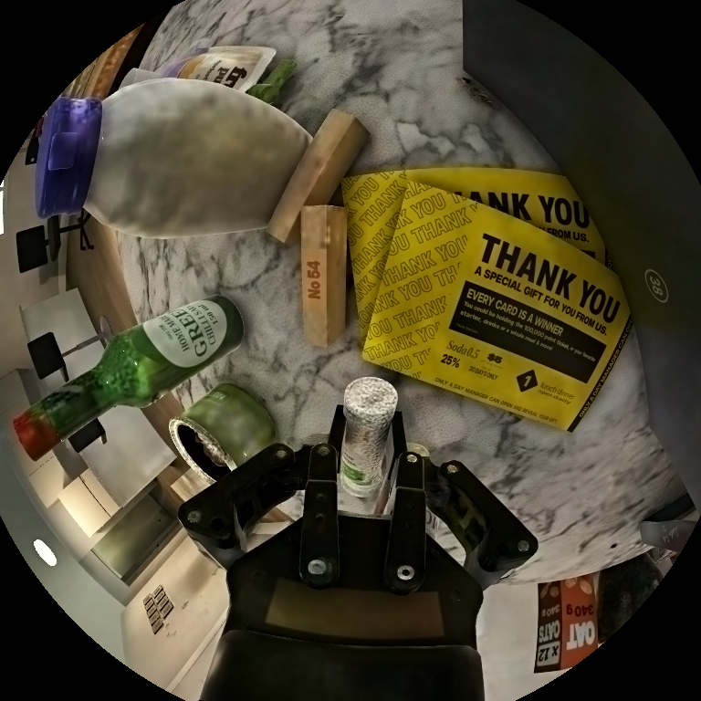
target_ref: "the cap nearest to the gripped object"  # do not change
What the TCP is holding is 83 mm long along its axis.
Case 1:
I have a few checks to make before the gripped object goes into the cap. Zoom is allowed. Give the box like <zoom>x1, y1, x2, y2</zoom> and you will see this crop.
<zoom>290, 350, 430, 490</zoom>
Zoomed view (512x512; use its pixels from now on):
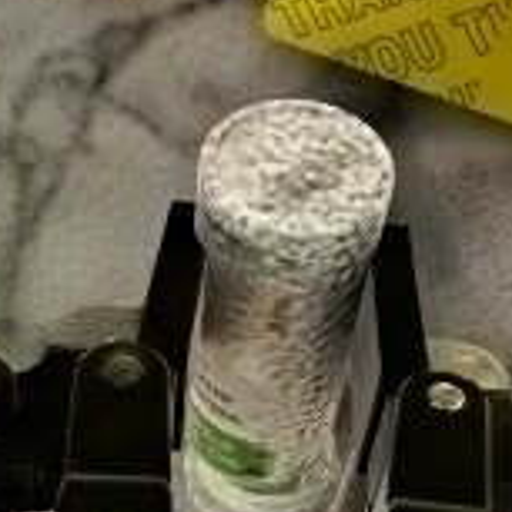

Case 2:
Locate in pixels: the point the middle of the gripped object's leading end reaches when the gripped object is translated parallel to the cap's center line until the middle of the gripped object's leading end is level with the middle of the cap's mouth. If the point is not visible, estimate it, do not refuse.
(253, 450)

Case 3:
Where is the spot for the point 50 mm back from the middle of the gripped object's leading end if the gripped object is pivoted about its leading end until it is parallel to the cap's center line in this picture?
(285, 261)

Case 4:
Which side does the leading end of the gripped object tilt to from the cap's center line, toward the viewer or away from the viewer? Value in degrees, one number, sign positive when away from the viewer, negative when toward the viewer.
+10.6

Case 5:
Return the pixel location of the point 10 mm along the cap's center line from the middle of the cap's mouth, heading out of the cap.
(273, 412)

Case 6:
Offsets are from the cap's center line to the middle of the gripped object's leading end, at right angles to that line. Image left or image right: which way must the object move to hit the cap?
Image right

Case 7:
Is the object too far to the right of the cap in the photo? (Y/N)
N

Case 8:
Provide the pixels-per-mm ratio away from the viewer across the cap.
3.5

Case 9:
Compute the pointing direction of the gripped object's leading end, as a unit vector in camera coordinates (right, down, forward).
[-0.05, 0.82, 0.58]

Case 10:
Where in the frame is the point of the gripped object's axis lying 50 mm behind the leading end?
(277, 299)

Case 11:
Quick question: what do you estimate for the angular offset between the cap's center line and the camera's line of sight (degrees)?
39.9°

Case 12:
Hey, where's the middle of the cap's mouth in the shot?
(268, 442)

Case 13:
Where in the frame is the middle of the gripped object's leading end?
(255, 441)

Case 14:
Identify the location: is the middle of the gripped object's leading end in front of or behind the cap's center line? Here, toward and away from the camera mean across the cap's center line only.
in front
